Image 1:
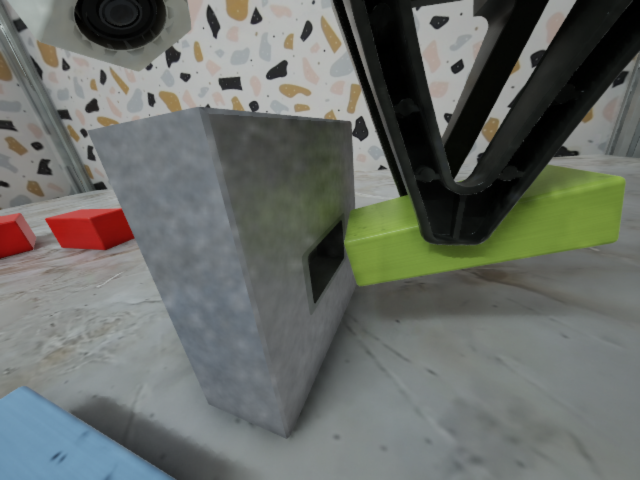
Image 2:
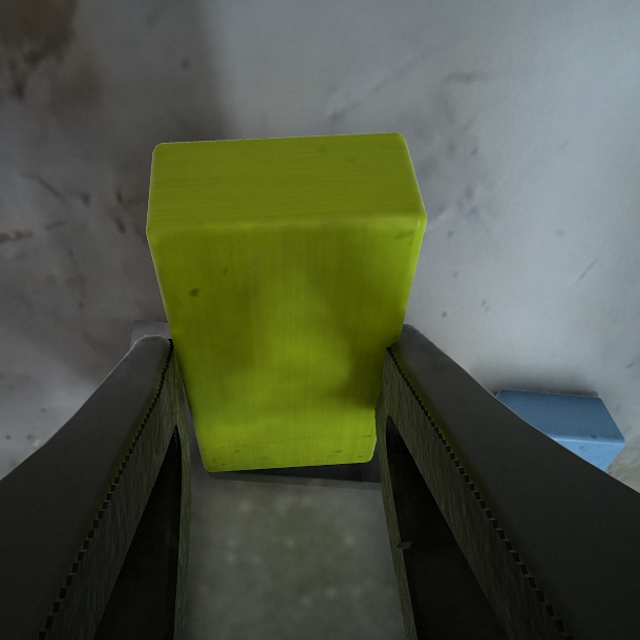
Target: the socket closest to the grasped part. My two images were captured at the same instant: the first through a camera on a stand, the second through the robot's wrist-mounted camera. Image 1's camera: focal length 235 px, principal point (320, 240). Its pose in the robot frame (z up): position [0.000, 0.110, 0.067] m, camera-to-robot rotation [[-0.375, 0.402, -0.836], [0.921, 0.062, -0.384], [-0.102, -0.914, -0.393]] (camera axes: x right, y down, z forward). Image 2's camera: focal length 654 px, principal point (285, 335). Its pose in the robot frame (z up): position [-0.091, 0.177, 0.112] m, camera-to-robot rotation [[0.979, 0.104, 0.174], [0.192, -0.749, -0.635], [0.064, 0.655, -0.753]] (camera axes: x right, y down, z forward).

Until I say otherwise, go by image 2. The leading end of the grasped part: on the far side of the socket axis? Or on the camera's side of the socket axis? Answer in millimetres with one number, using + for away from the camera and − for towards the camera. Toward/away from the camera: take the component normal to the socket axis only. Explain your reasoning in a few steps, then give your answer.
Image 2: leading end at (286, 430), socket at (303, 443)
Image 1: leading end at (352, 243), socket at (329, 256)
Let g be the gap along the axis, d the offset away from image 2's camera, and s the offset to the right in image 2
s ≈ -3.9 mm
In image 2 it looks 1.1 mm out along the axis: 0.67 g + 0.74 d + 0.02 s = 1.1
In image 1 it looks -4.9 mm across the axis (down is positive): 0.98 d + 0.21 s = -4.9
Solving: g = 6.4 mm, d = -4.2 mm
Answer: -4.2
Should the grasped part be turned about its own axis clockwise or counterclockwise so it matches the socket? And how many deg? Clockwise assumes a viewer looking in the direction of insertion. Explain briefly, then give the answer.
Across its leading end, its midline runs from (204, 435) to (367, 425)
Matched to the socket, that would run from (204, 433) to (367, 427)
So it's rolled about 2° counterclockwise
Answer: 2° clockwise
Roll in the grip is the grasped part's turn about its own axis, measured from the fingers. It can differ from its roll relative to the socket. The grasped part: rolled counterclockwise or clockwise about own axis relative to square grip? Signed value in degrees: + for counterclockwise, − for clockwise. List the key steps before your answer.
Across its leading end, its midline runs from (204, 435) to (367, 425)
Square in the fingers, that would run from (204, 434) to (367, 427)
So it's rolled about 1° counterclockwise
Answer: 1
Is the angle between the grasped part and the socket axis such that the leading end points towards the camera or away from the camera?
away
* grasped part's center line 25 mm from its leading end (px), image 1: (433, 225)
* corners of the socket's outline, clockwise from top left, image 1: (341, 218), (344, 257), (314, 305), (307, 256)
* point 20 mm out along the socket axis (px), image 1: (393, 262)
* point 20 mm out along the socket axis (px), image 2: (328, 368)
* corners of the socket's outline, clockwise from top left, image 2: (225, 406), (372, 419), (386, 483), (224, 471)
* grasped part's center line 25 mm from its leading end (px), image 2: (285, 351)
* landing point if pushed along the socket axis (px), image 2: (279, 453)
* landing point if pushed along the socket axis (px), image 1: (334, 242)
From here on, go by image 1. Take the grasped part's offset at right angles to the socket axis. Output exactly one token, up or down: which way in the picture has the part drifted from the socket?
up
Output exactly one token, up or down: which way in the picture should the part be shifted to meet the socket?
down
